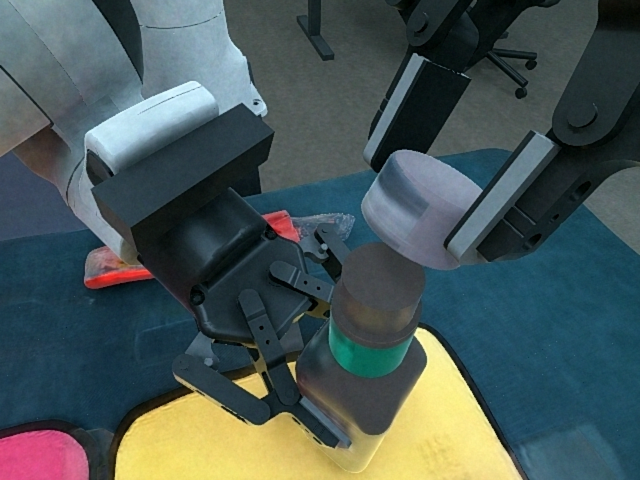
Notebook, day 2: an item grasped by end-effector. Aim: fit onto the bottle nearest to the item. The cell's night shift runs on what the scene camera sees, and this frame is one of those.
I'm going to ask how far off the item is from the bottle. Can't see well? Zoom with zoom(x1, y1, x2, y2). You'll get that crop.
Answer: zoom(270, 140, 490, 360)
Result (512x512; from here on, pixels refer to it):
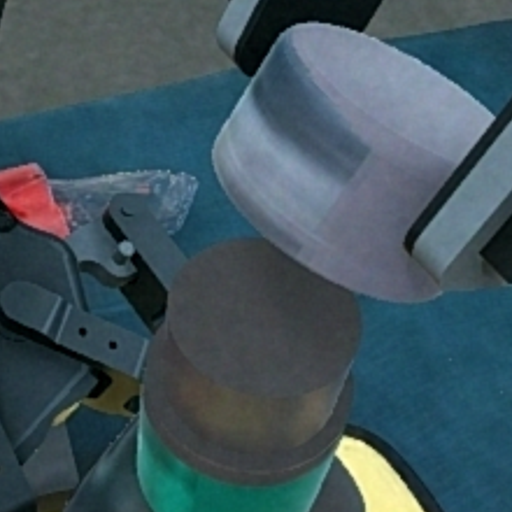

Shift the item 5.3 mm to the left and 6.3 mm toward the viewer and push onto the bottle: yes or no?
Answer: No. Swing the item's upper end 16.4° to the left and 20.6° toward the viewer, pivoting on its bottom. Then make that move, and slide it straight on.

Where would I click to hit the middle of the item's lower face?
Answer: (329, 209)

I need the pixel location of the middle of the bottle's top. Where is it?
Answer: (263, 310)

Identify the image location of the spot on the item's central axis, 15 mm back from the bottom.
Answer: (387, 127)

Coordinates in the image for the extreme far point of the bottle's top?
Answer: (285, 239)

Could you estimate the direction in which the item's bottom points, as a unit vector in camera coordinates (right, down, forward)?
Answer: [-0.40, 0.74, 0.54]

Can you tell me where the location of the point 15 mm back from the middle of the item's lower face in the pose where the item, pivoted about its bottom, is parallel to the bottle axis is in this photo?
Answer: (353, 135)

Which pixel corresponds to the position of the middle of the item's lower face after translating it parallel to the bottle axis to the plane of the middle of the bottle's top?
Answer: (303, 290)
